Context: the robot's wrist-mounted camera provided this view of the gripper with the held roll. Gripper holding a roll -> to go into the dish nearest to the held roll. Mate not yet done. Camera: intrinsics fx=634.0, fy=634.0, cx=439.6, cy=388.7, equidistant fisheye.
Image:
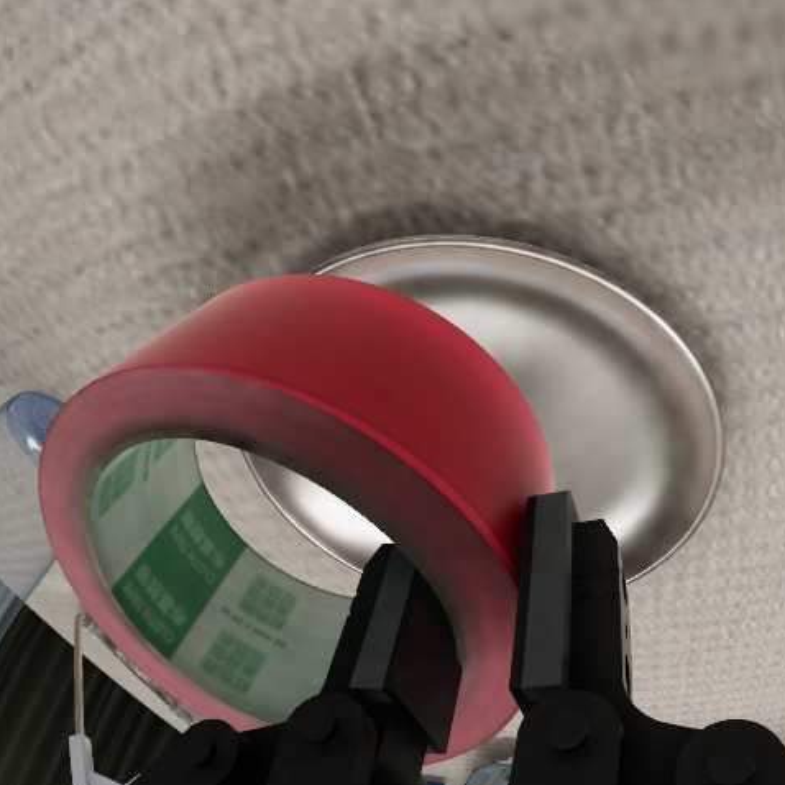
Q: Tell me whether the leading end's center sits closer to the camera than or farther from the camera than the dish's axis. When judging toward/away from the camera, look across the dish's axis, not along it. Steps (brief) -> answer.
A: Leading end at (333,484), dish at (466,473)
Gap along the axis ≈ 26.8 mm
Pushed straight in, it lands at (364,410)
Its miss has a component of 28.3 px closer to the camera
Scale that way ≈ 2.63 px/mm
Offset = 28.3 / 2.63 = 10.8 mm
Answer: closer
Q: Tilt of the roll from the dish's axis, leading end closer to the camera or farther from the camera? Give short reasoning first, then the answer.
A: Leading end at (333,484)
30 mm back along its center line: (281,569)
If it were straight, that would be at (289,589)
The difference has a component of 13.3 px closer to the camera
At about 2.47 px/mm, that's 13.3 / 2.47 = 5.4 mm
Its tail end leans asin(5.4 / 30) = 10° that way, so its leading end points farther from the camera
Answer: farther
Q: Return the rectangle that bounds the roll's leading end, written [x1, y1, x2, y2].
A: [151, 275, 554, 632]
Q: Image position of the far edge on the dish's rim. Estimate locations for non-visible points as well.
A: (415,592)
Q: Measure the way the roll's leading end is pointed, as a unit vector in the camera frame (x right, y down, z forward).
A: [0.21, -0.45, 0.87]
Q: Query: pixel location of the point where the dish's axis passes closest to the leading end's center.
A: (449,550)
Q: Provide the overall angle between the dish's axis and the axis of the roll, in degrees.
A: 11
